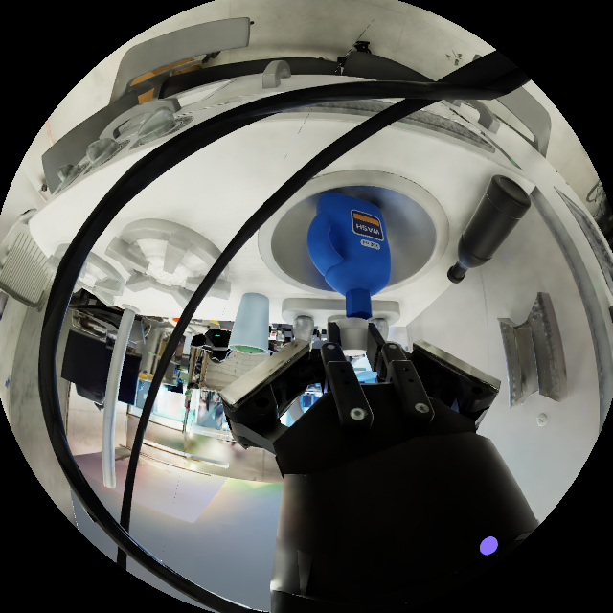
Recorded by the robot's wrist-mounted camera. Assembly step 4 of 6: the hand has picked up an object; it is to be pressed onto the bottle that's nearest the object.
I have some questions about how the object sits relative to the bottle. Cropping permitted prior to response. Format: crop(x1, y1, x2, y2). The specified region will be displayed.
crop(290, 260, 390, 360)
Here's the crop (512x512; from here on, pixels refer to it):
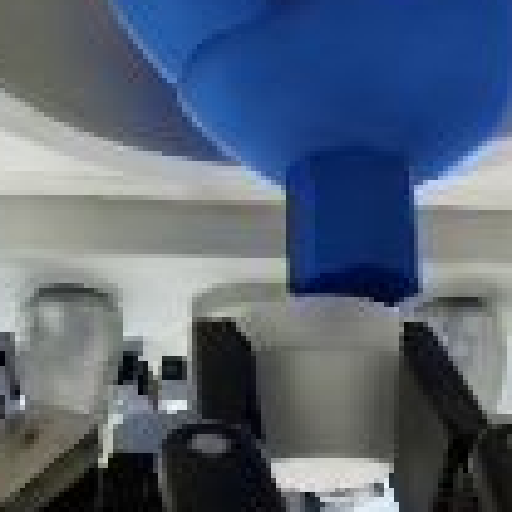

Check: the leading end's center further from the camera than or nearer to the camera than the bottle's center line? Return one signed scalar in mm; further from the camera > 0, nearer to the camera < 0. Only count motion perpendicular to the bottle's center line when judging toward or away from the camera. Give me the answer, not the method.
5.5

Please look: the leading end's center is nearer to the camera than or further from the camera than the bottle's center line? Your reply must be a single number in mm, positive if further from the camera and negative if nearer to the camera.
5.5

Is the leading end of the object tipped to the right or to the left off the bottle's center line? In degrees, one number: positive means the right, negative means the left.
0

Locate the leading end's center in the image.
(316, 326)

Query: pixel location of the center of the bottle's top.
(355, 290)

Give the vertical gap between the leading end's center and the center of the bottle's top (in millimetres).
3.4

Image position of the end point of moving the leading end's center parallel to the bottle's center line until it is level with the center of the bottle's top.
(315, 305)

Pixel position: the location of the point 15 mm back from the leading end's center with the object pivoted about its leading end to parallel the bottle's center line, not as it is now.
(318, 423)
